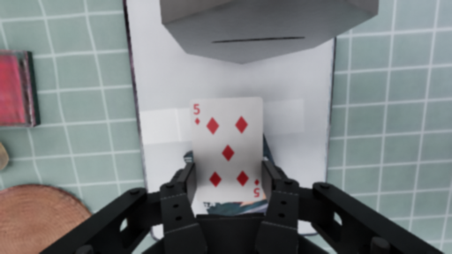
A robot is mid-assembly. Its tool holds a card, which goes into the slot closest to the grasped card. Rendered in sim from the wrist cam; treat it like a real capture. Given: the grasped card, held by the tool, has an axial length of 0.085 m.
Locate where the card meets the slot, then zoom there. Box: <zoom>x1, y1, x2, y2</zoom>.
<zoom>120, 0, 360, 240</zoom>
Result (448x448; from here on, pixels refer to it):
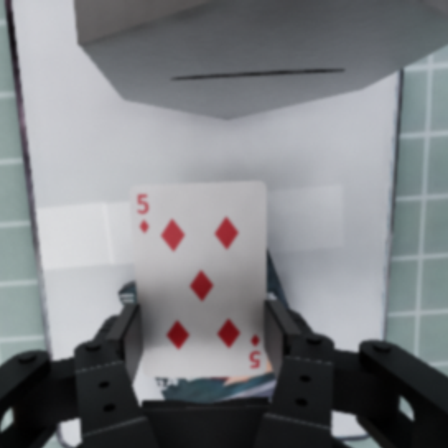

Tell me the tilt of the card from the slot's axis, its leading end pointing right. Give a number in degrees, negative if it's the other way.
1

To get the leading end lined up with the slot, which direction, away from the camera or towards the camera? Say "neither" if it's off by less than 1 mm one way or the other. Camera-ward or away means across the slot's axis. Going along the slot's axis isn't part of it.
towards

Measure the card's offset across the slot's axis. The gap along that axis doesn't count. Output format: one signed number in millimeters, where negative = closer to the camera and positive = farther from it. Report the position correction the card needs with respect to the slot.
-17.0

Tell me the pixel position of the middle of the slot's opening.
[258, 73]

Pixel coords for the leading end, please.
[197, 182]

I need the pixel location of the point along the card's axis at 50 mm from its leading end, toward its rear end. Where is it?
[201, 301]

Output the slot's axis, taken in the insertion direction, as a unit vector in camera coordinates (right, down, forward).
[-0.05, -0.99, -0.16]

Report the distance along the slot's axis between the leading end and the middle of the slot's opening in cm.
3.46 cm

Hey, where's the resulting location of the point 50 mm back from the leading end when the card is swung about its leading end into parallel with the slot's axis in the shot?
[203, 302]

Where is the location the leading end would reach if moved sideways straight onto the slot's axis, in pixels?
[260, 180]
